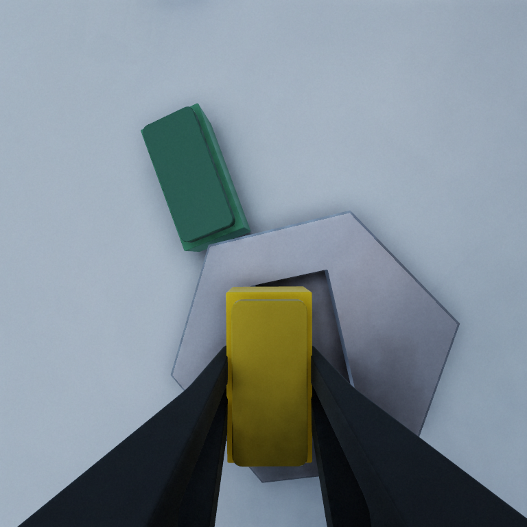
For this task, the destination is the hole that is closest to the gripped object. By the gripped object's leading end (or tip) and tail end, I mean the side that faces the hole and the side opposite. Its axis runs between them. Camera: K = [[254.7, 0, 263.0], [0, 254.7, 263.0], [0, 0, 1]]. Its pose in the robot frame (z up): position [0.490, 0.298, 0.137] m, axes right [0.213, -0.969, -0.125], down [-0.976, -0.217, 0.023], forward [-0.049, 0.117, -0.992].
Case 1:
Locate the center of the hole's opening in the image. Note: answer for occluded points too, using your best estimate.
(304, 351)
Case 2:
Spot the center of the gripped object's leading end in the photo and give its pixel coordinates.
(268, 358)
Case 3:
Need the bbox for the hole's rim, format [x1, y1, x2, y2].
[249, 269, 362, 431]
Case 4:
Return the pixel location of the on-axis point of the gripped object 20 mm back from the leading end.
(269, 379)
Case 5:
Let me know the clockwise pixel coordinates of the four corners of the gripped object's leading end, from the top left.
(232, 286), (303, 286), (304, 428), (233, 429)
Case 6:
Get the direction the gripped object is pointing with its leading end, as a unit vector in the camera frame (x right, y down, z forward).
[0.00, -0.02, 1.00]
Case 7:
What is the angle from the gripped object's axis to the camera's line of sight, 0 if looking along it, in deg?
21 degrees
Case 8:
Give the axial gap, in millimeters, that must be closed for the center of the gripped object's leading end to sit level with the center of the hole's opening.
2.3 mm
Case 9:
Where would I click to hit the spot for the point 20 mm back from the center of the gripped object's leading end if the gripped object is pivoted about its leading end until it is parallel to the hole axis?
(262, 379)
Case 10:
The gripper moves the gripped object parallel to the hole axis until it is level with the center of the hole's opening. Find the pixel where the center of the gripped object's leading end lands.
(269, 356)
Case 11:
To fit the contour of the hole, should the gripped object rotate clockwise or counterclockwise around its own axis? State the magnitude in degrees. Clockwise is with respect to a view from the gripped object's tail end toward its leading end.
counterclockwise, 13 degrees
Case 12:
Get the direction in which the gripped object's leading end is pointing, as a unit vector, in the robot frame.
[-0.03, 0.12, -0.99]
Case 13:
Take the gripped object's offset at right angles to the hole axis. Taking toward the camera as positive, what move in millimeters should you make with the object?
4.2 mm
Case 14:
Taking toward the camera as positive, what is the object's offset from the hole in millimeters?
-4.2 mm
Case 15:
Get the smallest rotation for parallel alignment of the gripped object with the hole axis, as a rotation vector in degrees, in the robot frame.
[-7, -2, 0]
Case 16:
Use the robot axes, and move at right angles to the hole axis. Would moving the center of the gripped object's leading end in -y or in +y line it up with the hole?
-y
